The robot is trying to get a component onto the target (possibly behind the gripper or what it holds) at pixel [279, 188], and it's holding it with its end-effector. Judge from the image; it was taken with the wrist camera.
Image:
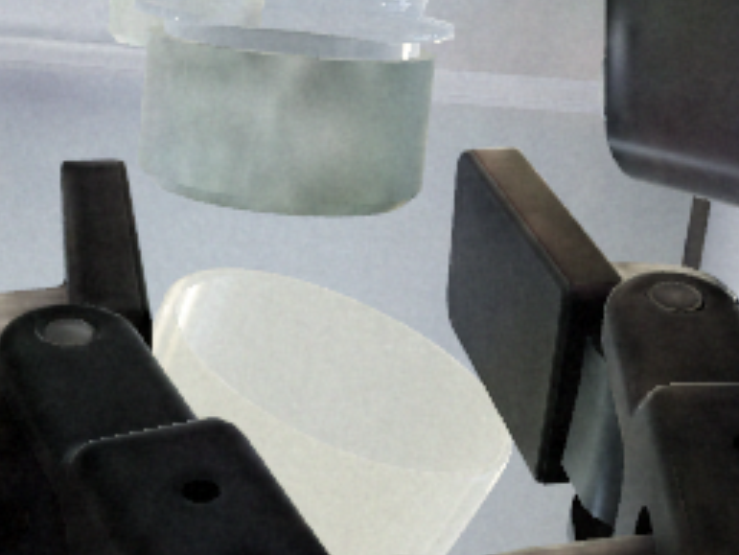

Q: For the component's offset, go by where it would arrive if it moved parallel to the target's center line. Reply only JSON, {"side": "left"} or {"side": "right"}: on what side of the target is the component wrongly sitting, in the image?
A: {"side": "right"}

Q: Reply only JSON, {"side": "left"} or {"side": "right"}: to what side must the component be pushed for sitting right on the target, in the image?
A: {"side": "left"}

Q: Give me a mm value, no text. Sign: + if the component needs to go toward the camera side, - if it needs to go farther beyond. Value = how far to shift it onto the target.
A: 8.0

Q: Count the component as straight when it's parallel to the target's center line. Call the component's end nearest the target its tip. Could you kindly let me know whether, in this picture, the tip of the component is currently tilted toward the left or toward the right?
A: The tip is tilted toward the right.

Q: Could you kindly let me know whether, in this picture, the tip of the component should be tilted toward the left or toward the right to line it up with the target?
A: The tip should be tilted toward the left.

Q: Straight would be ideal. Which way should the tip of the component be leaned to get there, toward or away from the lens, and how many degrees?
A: Away from the lens, 7°

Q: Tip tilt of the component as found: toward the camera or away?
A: As found, the tip is tilted 7° toward the camera.
